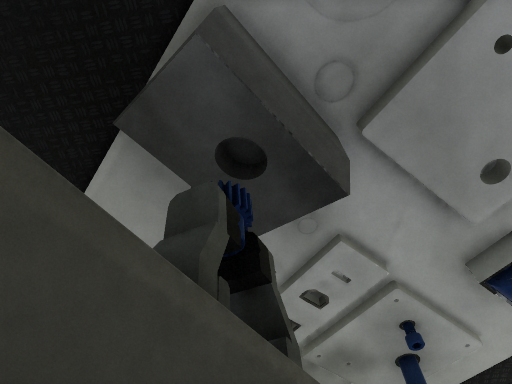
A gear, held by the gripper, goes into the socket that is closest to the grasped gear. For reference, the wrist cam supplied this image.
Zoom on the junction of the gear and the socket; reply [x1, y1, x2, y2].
[110, 100, 310, 300]
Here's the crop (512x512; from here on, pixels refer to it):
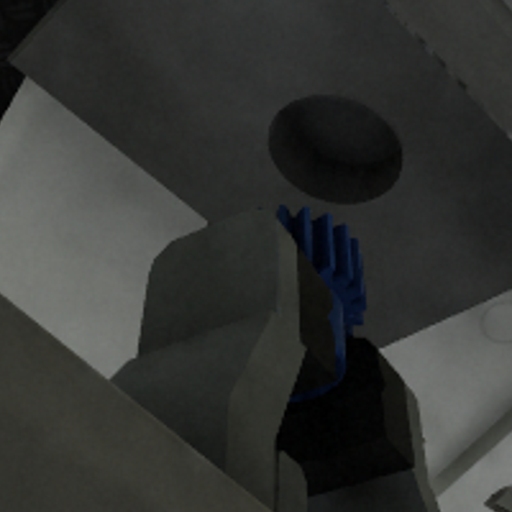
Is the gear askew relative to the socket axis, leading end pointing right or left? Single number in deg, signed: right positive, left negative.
-15
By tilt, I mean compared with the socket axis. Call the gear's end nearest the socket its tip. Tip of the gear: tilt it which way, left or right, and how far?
15° to the right
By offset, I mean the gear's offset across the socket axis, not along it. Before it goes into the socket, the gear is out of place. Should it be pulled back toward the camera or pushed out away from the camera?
Pushed out
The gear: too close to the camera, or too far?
Too close
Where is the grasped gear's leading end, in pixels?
(286, 258)
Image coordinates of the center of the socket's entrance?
(334, 152)
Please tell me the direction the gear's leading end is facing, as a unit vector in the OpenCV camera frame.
[-0.08, -0.72, 0.69]
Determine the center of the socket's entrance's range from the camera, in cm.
15.6 cm
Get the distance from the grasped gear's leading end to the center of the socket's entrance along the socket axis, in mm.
33
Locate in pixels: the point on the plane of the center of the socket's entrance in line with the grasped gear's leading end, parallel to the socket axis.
(335, 125)
